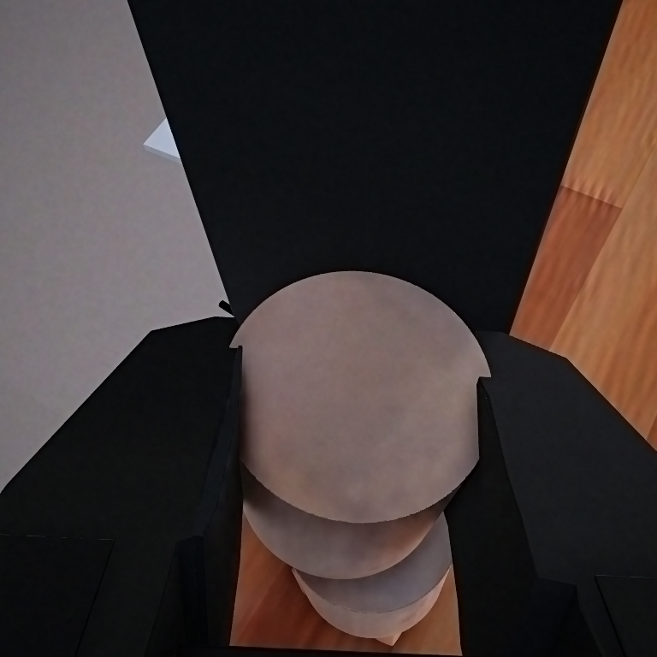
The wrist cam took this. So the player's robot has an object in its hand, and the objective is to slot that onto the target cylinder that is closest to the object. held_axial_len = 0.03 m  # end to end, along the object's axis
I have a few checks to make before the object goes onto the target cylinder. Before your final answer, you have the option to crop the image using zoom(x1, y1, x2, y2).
zoom(140, 297, 500, 657)
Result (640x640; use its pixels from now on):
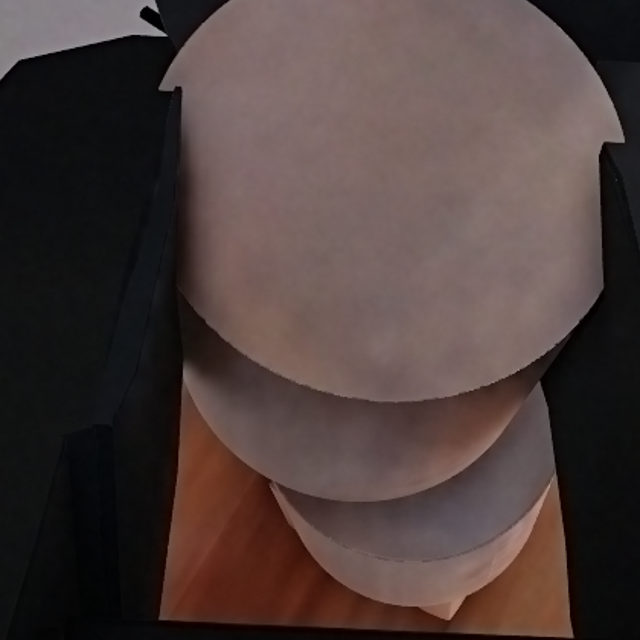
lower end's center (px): (356, 313)
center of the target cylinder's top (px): (409, 395)
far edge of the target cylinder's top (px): (395, 246)
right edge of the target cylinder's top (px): (569, 382)
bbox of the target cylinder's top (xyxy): [253, 247, 569, 563]
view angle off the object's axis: 18°
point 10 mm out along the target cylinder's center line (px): (408, 364)
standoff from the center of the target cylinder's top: 20.8 mm
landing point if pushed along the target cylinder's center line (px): (366, 386)
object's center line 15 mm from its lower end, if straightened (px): (346, 242)
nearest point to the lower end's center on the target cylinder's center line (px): (407, 323)
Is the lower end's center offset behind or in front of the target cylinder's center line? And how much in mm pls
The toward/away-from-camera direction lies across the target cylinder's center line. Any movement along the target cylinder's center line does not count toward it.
behind, 1.2 mm
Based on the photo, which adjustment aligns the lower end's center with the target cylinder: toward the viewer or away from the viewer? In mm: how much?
toward, 1.2 mm
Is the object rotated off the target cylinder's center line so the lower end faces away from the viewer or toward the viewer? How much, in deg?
away, 2°
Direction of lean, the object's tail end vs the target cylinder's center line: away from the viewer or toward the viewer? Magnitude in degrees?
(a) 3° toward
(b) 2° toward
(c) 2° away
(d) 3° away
b
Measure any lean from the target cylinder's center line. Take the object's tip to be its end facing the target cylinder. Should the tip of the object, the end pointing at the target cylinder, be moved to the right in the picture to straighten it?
Yes
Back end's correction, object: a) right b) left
b
